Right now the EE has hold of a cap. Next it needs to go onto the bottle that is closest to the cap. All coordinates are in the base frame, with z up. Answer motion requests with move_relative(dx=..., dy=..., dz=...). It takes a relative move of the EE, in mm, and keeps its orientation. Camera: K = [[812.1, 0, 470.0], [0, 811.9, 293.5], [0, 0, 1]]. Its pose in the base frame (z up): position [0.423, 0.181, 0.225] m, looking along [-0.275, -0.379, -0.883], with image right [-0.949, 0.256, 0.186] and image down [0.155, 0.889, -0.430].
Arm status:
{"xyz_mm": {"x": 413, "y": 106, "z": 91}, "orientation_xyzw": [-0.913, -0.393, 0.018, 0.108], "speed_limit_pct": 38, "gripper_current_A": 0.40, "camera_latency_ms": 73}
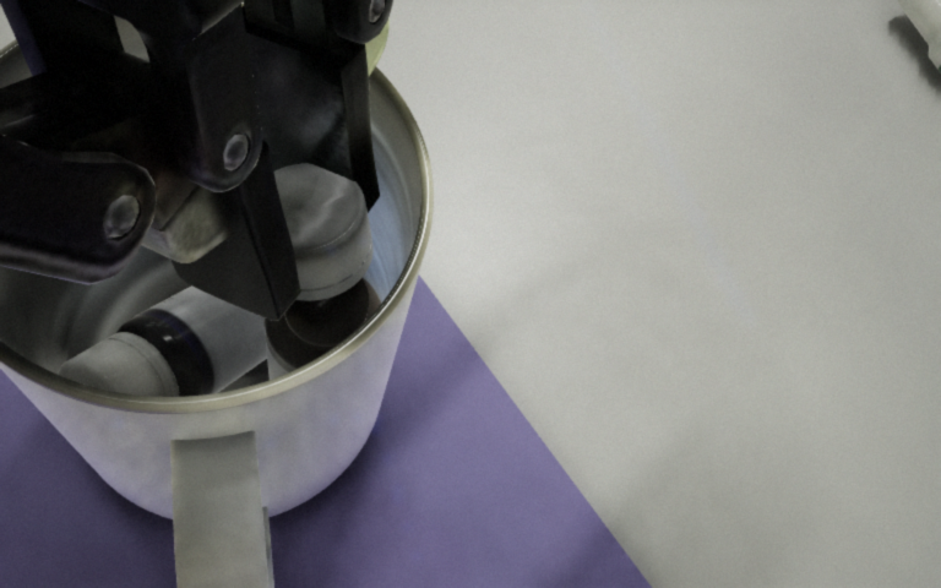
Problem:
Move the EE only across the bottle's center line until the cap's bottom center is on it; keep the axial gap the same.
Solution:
move_relative(dx=-1, dy=6, dz=0)
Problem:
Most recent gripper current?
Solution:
0.40 A
